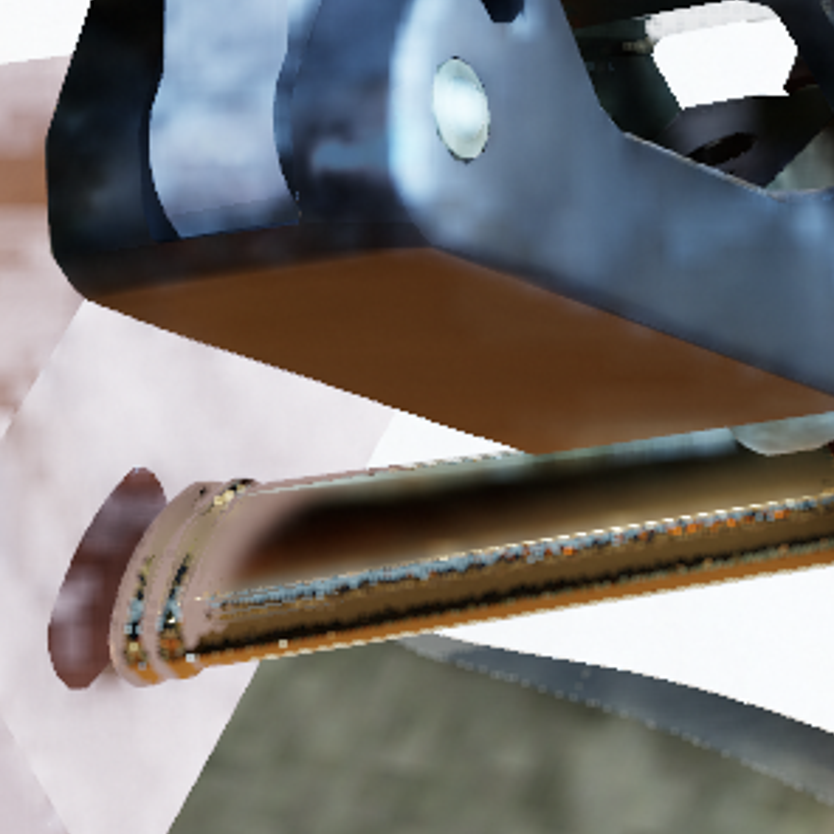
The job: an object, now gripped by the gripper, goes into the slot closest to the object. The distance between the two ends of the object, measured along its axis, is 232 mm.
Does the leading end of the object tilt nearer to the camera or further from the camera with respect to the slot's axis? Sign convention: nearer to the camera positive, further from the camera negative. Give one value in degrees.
-2.4
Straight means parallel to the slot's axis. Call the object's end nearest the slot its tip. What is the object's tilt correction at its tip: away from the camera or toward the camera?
The tip needs 2.4° toward the camera.
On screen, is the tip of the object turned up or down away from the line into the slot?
down
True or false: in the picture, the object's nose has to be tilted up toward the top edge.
True
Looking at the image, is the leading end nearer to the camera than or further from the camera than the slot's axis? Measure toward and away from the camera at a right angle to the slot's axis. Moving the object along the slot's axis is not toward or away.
further
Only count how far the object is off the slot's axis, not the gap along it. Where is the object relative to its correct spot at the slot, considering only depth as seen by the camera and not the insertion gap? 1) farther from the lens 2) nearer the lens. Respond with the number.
1
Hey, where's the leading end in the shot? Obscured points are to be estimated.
(147, 588)
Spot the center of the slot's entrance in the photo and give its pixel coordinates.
(109, 578)
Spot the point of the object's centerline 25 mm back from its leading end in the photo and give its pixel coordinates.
(402, 550)
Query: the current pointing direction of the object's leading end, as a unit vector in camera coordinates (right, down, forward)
[-0.79, 0.11, 0.60]
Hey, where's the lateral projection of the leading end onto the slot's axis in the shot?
(137, 576)
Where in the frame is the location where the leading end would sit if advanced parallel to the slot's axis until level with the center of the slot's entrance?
(119, 590)
